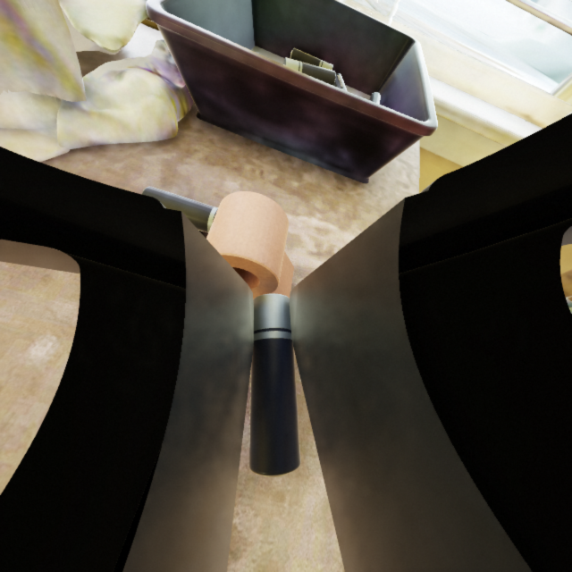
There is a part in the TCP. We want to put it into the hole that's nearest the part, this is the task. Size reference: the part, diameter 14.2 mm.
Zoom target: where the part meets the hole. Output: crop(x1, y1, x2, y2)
crop(150, 200, 390, 440)
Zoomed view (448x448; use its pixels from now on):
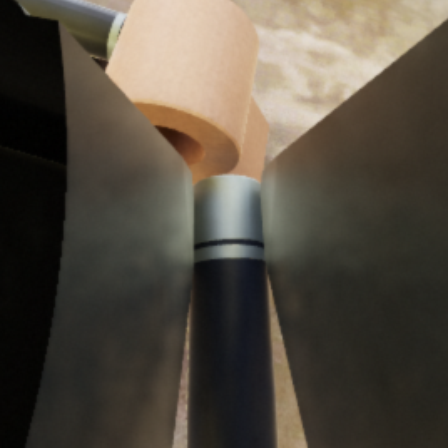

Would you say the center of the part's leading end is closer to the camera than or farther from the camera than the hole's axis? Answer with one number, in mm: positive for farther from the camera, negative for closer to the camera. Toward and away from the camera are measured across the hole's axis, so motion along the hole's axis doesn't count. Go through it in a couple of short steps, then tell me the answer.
Leading end at (227, 182), hole at (165, 147)
Gap along the axis ≈ 3.5 mm
Pushed straight in, it lands at (230, 166)
Its miss has a component of 5.4 px farther from the camera
Scale that way ≈ 2.21 px/mm
Offset = 5.4 / 2.21 = 2.4 mm
=> +2.4

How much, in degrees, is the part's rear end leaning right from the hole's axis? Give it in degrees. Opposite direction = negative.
+11
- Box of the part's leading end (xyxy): [192, 168, 262, 194]
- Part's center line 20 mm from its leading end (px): (229, 287)
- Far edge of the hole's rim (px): (164, 163)
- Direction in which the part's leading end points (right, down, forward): [-0.05, -0.90, 0.43]
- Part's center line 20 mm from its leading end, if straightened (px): (208, 285)
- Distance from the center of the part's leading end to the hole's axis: 13.5 mm
